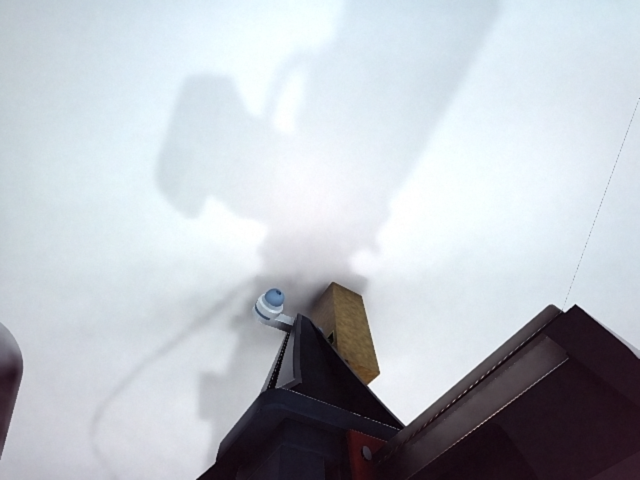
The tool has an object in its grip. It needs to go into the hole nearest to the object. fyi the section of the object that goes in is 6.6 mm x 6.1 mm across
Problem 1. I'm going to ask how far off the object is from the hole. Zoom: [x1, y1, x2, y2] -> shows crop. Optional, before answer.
[270, 290, 370, 390]
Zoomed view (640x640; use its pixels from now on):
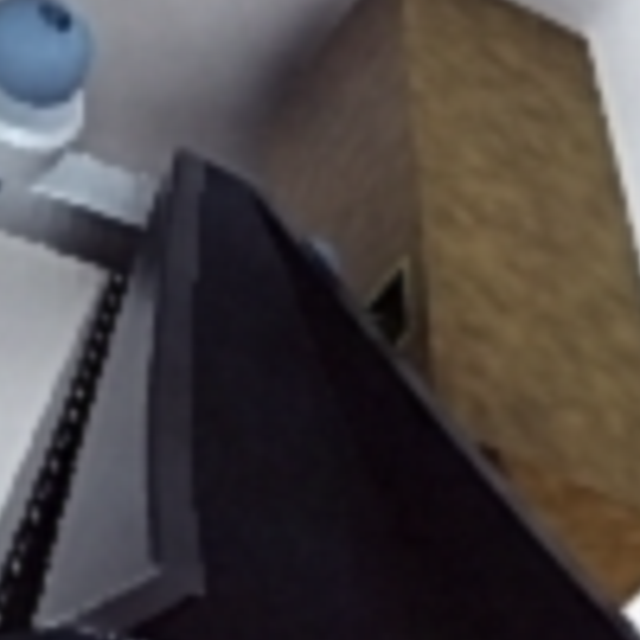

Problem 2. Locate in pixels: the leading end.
(321, 296)

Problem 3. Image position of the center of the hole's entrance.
(385, 320)

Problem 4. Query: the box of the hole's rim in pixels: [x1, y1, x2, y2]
[364, 265, 407, 376]

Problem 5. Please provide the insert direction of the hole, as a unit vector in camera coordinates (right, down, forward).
[0.85, 0.46, 0.24]

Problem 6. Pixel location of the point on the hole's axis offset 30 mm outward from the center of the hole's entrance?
(95, 197)

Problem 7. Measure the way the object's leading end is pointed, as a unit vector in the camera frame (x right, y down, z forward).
[0.84, 0.46, 0.30]

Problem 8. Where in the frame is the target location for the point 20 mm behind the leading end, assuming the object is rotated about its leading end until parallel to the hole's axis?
(124, 212)

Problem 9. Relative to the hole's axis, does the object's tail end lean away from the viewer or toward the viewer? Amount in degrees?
3.3 deg toward

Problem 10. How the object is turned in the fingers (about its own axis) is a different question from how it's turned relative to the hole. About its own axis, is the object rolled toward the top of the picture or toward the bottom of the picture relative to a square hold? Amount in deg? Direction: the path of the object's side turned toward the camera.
Can't tell exactly from this view: probably between 7.0 deg up and 32.0 deg down. I'd look again from closer, or from another side.

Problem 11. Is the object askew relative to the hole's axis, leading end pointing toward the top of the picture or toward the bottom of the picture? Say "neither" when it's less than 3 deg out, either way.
neither

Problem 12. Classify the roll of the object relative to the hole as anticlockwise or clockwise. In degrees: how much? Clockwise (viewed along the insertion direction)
Hard to tell from this view: probably between 27.0 deg clockwise and 11.0 deg anticlockwise. I'd look again from closer, or from another side.
